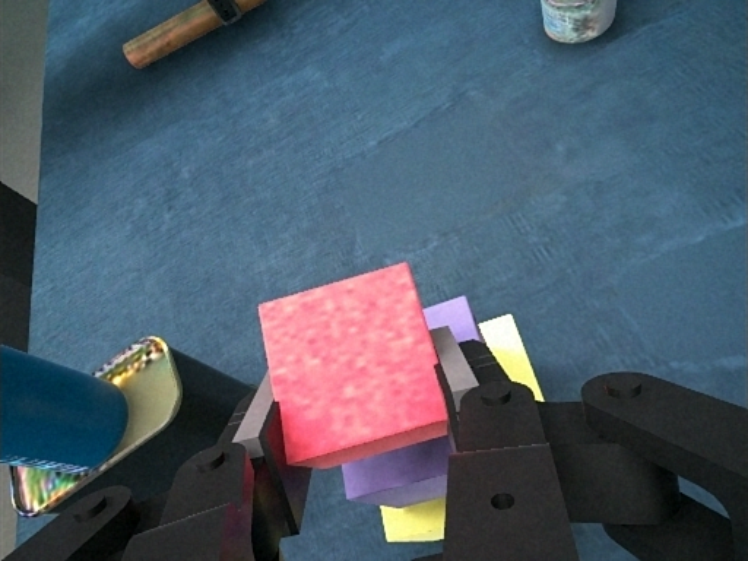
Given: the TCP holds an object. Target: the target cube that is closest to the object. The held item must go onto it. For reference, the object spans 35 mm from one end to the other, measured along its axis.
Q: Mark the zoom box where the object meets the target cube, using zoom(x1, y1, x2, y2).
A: zoom(210, 161, 610, 561)
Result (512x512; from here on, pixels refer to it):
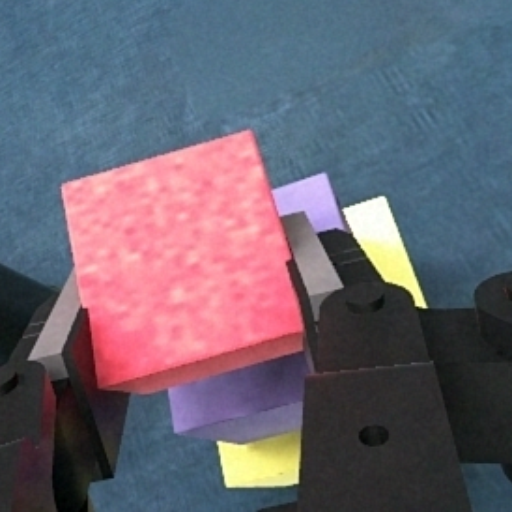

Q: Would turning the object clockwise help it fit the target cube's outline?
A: Yes.
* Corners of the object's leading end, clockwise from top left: (113, 234), (262, 191), (310, 348), (145, 394)
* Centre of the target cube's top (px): (253, 295)
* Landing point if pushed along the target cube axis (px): (230, 306)

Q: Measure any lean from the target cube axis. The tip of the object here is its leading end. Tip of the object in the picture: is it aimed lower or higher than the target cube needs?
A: higher

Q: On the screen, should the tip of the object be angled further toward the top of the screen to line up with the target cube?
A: No
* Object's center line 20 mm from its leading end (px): (192, 269)

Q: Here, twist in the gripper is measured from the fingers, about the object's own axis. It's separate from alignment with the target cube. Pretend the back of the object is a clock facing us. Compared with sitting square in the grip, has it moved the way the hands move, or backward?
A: It has moved backward, 3°.

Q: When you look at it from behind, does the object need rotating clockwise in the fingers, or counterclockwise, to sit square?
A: clockwise

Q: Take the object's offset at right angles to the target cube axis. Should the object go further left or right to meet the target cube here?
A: right

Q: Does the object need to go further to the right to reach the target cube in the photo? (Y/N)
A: Y
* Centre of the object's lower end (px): (206, 288)

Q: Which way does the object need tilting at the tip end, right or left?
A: Right

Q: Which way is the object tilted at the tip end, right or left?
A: Left
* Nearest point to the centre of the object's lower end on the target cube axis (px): (232, 276)
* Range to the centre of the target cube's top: 15.4 cm
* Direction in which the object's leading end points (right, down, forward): [0.13, 0.37, 0.92]

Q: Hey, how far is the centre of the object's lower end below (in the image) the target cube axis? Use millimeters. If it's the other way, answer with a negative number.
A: 2.0

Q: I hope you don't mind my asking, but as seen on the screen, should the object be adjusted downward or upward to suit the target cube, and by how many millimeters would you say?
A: Upward, 2.0 mm
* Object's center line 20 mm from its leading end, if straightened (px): (170, 260)
